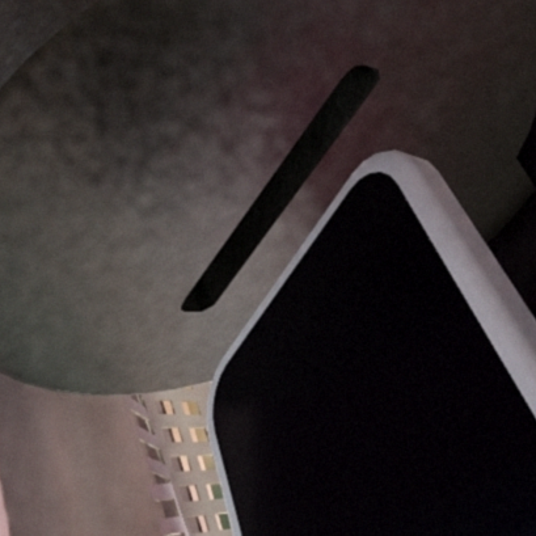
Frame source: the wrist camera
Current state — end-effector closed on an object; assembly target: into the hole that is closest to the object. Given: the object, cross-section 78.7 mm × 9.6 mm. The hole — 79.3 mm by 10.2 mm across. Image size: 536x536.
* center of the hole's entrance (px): (274, 199)
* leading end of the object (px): (297, 271)
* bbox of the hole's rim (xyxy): [184, 67, 378, 311]
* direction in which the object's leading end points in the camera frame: [-0.29, -0.57, 0.76]
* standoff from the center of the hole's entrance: 23 mm
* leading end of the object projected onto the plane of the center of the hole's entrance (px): (254, 193)

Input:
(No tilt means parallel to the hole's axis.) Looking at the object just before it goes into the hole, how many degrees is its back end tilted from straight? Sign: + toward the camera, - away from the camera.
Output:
+11°

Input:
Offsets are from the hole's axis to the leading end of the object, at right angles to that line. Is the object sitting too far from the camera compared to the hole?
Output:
No

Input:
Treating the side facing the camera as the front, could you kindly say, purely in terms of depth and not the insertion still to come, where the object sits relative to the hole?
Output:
In front of it

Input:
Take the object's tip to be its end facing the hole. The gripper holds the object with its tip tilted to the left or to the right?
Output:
The tip is tilted to the right.

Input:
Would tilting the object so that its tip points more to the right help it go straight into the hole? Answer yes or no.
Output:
no

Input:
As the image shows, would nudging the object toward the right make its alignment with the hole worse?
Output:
No
